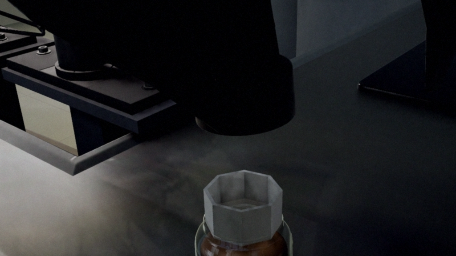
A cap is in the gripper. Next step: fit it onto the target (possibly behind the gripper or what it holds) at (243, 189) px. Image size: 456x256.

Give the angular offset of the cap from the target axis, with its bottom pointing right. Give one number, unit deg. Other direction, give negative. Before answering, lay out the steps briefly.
Bottom at x=245, y=115
10 mm back along its center line: x=243, y=89
If it were straight, that would be at x=245, y=89
The difference has a component of 2.0 px left
At about 2.79 px/mm, that's 2.0 / 2.79 = 0.7 mm
Its tail end leans asin(0.7 / 10) = 4° that way, so its bottom points right
Final answer: 4

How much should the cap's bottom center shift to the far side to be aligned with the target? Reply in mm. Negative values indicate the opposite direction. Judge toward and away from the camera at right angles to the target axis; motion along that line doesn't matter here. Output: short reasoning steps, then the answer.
Bottom at x=245, y=115, target at x=243, y=189
Gap along the axis ≈ 33.0 mm
Pushed straight on, it lands at x=247, y=191
Its miss has a component of 1.9 px to the near side
Scale that way ≈ 1.36 px/mm
Offset = 1.9 / 1.36 = 1.4 mm
Final answer: 1.4

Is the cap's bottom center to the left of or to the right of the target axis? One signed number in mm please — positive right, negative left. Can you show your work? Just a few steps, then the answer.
Bottom at x=245, y=115, target at x=243, y=189
Gap along the axis ≈ 33.0 mm
Pushed straight on, it lands at x=247, y=191
Its miss has a component of 4.1 px right
Scale that way ≈ 2.53 px/mm
Offset = 4.1 / 2.53 = 1.6 mm
Final answer: 1.6

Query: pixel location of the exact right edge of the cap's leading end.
x=295, y=110

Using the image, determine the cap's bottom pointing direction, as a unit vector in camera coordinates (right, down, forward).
[0.10, 0.91, 0.40]
